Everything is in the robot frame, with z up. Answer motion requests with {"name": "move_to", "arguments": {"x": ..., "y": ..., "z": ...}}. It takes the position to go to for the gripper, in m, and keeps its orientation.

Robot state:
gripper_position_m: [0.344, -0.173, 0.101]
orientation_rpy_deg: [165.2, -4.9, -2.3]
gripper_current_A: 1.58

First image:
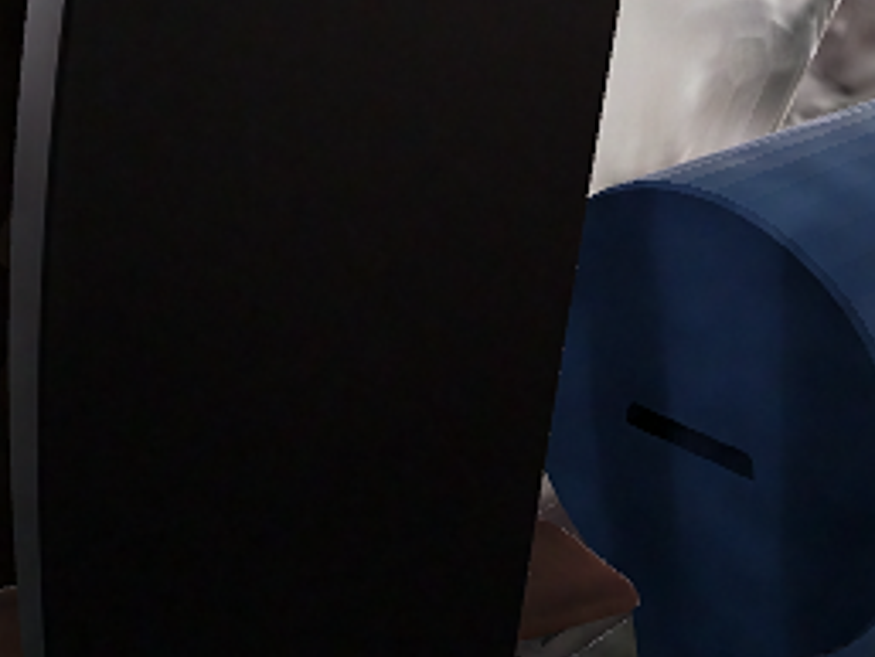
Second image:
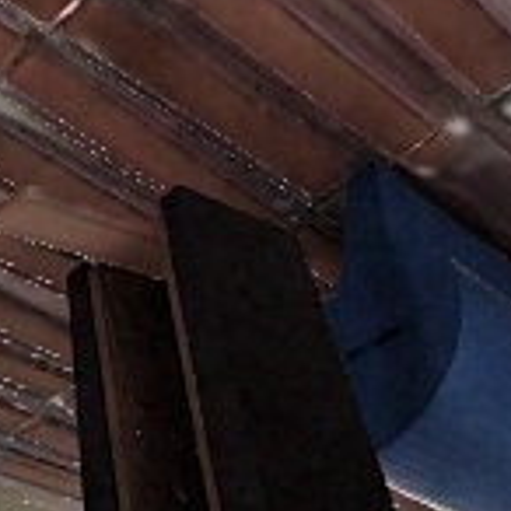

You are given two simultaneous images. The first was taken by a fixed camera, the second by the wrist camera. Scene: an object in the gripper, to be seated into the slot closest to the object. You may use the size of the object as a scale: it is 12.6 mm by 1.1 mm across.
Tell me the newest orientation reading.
[165.2, -4.9, -2.3]
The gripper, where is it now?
[0.344, -0.173, 0.101]
